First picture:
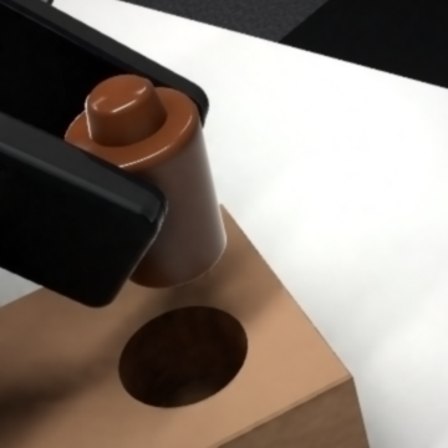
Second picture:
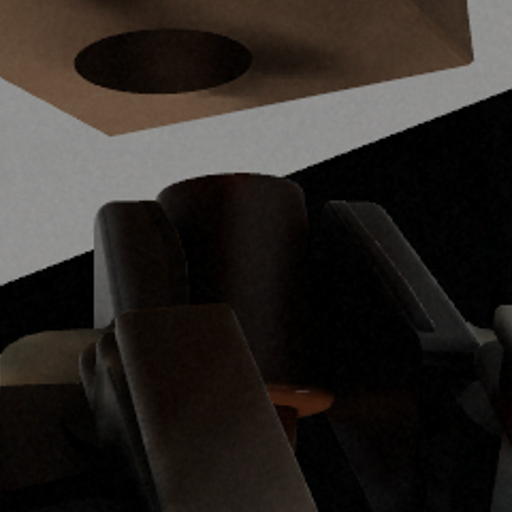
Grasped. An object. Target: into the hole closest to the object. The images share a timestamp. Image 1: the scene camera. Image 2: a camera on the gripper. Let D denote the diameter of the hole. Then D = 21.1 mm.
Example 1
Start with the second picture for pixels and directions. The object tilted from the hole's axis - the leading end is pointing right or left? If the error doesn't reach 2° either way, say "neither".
neither
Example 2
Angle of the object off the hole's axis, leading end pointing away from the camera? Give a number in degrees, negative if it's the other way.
0
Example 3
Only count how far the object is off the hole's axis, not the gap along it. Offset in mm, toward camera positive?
-2 mm
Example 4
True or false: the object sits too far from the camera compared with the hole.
True
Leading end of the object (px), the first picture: [173, 251]
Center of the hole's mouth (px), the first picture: [182, 354]
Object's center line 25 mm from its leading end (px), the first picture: [127, 119]
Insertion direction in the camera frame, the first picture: [0.20, 0.74, 0.64]
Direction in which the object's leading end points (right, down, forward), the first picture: [0.20, 0.76, 0.62]
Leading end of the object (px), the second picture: [228, 194]
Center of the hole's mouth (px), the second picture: [162, 63]
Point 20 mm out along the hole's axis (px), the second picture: [168, 227]
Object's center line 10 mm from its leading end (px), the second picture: [235, 280]
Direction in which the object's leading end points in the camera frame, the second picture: [-0.01, -0.91, 0.41]
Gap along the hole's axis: 16 mm
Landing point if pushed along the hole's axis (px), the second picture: [222, 67]
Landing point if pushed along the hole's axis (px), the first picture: [198, 320]
